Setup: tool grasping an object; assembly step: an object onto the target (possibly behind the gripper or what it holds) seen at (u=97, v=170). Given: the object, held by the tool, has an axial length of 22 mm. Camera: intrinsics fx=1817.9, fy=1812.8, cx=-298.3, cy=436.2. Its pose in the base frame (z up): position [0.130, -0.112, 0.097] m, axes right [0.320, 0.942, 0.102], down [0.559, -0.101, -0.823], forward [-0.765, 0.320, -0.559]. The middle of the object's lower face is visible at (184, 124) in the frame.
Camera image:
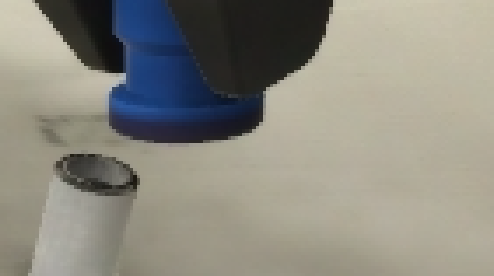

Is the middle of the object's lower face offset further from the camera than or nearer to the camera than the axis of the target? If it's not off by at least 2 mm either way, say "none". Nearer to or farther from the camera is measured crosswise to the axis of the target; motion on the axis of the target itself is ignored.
none
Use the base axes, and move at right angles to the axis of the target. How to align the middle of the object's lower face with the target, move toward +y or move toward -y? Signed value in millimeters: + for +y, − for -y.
-5
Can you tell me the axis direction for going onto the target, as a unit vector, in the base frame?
[0.00, 0.00, -1.00]
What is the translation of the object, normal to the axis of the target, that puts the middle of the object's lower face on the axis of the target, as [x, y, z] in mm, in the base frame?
[-4.8, -5.0, 0.0]
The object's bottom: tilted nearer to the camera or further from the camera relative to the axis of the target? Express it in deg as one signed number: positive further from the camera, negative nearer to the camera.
-6
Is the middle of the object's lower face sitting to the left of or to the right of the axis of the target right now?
Right
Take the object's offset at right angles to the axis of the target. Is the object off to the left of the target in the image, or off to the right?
It's off to the right.
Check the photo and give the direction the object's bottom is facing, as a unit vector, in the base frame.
[0.22, 0.12, -0.97]
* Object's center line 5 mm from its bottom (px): (185, 72)
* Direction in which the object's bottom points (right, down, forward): [0.09, 0.91, 0.41]
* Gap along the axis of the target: 7 mm
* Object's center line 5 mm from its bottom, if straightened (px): (198, 75)
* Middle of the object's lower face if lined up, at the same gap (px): (113, 105)
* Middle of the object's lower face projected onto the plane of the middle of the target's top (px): (166, 190)
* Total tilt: 15°
